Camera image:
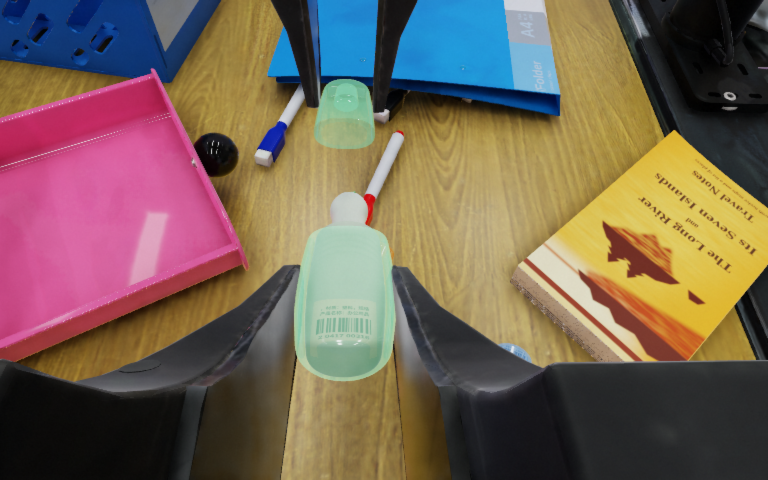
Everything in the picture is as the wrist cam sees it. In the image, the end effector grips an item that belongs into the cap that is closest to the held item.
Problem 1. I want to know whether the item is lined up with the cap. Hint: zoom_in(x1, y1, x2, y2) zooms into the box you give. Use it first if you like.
zoom_in(250, 80, 490, 320)
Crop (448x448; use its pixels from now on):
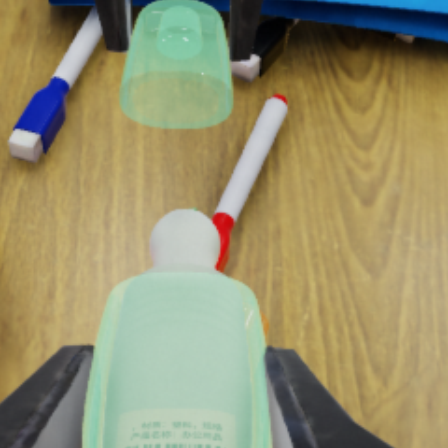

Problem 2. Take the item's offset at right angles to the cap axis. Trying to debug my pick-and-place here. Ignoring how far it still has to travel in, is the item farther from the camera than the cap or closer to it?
Farther

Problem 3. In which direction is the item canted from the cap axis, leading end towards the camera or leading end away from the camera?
away

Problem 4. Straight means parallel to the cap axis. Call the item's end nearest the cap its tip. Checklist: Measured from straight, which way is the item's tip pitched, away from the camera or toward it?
The tip is pitched 10° away from the camera.

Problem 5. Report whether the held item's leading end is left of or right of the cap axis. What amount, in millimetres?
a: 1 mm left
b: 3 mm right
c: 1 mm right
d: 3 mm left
b

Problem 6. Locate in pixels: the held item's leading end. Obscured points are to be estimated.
(186, 209)

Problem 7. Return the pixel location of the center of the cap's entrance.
(176, 101)

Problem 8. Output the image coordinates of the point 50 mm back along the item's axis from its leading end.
(179, 370)

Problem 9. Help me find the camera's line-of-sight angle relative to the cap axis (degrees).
33°

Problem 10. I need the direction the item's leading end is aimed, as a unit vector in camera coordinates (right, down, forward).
[-0.04, -0.57, 0.82]

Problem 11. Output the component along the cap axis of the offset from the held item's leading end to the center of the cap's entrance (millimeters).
33 mm

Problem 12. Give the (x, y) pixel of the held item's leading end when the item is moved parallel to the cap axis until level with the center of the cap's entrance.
(190, 113)
